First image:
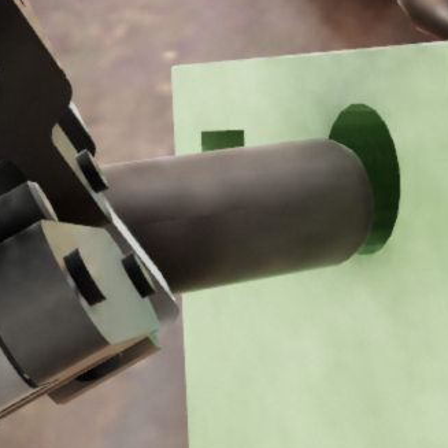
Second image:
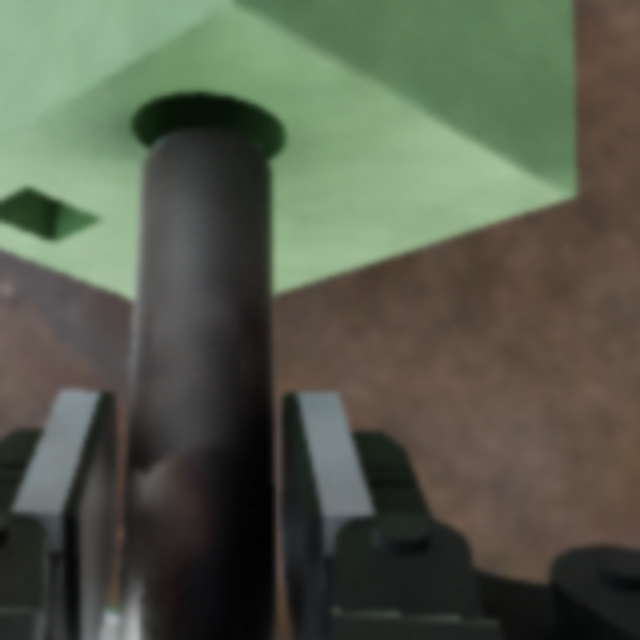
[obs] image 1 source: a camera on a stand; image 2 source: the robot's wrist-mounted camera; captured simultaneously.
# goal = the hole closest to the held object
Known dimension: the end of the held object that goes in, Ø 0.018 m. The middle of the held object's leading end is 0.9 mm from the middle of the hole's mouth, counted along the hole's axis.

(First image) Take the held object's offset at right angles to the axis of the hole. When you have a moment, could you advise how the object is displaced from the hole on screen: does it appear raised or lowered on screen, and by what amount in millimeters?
Lowered, 2.4 mm
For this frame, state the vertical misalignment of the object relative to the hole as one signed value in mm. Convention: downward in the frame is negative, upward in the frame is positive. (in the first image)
-2.4 mm
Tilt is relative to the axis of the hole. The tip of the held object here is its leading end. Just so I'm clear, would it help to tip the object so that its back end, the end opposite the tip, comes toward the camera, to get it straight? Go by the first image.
No
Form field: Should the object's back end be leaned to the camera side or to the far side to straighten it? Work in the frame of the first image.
The back end should be leaned 2° to the far side.
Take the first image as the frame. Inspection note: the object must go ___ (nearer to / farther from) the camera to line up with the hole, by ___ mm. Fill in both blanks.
Nearer to, 3.4 mm
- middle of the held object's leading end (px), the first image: [344, 198]
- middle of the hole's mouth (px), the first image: [361, 179]
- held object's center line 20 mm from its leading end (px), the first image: [218, 218]
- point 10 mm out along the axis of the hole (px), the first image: [297, 183]
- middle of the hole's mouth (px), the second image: [208, 133]
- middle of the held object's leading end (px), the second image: [207, 153]
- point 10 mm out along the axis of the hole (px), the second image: [201, 199]
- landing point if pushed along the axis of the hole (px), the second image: [207, 147]
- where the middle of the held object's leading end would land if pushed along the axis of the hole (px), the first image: [350, 197]
